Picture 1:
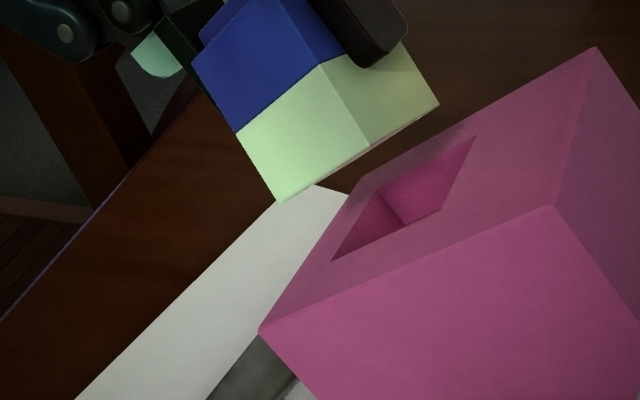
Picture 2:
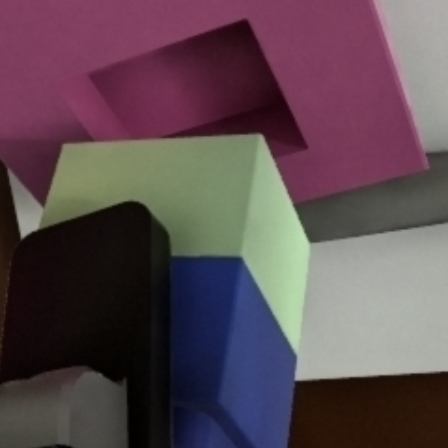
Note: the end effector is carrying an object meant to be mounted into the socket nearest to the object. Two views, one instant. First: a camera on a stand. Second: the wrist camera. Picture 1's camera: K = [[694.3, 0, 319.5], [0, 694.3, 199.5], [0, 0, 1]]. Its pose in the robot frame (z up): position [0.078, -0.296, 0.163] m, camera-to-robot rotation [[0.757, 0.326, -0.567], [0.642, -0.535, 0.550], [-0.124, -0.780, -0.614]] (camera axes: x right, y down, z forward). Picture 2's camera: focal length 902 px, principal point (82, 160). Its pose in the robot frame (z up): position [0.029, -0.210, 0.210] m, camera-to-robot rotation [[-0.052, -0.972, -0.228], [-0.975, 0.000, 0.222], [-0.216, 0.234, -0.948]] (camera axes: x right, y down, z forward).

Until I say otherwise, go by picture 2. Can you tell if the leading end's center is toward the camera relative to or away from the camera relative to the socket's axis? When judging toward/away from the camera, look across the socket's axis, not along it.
away
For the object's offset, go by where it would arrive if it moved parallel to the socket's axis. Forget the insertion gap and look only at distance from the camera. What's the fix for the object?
Move it toward the camera.
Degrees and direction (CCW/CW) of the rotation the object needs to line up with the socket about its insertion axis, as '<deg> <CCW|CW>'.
4 CCW
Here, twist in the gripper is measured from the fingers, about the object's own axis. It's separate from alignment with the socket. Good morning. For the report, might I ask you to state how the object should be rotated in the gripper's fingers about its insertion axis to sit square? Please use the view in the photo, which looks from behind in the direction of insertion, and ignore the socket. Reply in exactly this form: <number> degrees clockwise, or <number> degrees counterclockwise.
7 degrees counterclockwise
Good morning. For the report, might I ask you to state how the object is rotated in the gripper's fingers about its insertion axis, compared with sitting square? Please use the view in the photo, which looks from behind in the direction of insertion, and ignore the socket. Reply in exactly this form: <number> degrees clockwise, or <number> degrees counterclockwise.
7 degrees clockwise
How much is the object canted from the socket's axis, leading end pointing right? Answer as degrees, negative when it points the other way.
12
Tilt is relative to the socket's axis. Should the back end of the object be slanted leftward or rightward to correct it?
It should be slanted rightward.
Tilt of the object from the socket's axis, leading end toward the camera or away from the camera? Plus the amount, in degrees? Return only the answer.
toward, 7°
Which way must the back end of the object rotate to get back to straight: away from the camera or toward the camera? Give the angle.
Toward the camera, 7°
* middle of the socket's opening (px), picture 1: (404, 197)
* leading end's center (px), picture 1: (360, 154)
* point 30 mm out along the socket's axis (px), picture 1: (324, 97)
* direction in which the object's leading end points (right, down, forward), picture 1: [0.53, 0.85, 0.01]
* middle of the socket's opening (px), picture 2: (185, 117)
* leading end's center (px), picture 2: (190, 195)
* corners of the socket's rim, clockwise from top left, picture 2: (52, 84), (246, 18), (309, 148), (136, 197)
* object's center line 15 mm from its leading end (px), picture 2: (173, 278)
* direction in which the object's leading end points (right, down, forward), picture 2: [0.23, -0.83, 0.51]
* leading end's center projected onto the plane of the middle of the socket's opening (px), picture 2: (186, 129)
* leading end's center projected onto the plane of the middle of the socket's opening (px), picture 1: (396, 200)
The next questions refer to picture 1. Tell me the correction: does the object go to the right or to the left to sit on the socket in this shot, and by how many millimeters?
To the right, 1.8 millimeters
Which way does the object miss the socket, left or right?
left
